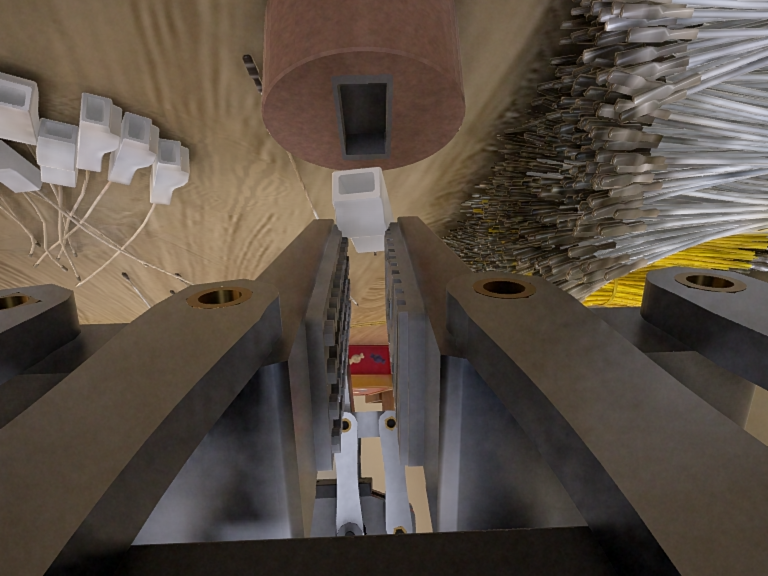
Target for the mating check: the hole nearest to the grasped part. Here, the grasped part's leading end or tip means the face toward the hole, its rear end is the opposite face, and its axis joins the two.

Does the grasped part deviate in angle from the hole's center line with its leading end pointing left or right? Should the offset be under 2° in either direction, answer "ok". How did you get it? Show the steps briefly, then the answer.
Leading end at [367, 200]
10 mm back along its center line: [368, 241]
If it were straight, that would be at [368, 243]
The difference has a component of 0.0 px left
At about 4.62 px/mm, that's 0.0 / 4.62 = 0.0 mm
Its rear end leans asin(0.0 / 10) = 0° that way
=> ok
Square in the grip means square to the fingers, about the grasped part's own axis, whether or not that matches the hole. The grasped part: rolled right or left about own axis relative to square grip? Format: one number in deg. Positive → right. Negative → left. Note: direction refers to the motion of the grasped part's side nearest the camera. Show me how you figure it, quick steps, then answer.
Across its leading end, its midline runs from [345, 203] to [389, 198]
Square in the fingers, that would run from [345, 201] to [389, 200]
So it's rolled about 8° left
=> -8
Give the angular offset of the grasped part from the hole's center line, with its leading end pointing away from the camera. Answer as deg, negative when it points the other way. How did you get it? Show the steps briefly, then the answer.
If it were straight, the grasped part would be seen about 64° from end-on
It's seen about 61° from end-on
Its rear end leans 64 - 61 = 3° toward the camera, so its leading end points away from the camera
=> 3
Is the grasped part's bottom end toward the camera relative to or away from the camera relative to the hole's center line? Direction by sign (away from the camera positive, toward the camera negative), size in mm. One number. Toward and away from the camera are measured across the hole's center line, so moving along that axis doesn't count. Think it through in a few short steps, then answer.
Leading end at [367, 200], hole at [364, 123]
Gap along the axis ≈ 19.5 mm
Pushed straight in, it lands at [365, 124]
Its miss has a component of 1.1 px away from the camera
Scale that way ≈ 2.54 px/mm
Offset = 1.1 / 2.54 = 0.4 mm
=> 0.4
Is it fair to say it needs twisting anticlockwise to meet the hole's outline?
No
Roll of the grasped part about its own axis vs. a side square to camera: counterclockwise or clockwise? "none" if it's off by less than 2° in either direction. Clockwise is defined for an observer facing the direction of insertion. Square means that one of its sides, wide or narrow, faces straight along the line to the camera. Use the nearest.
Counterclockwise
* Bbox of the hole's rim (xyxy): [336, 82, 388, 155]
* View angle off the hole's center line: 56°
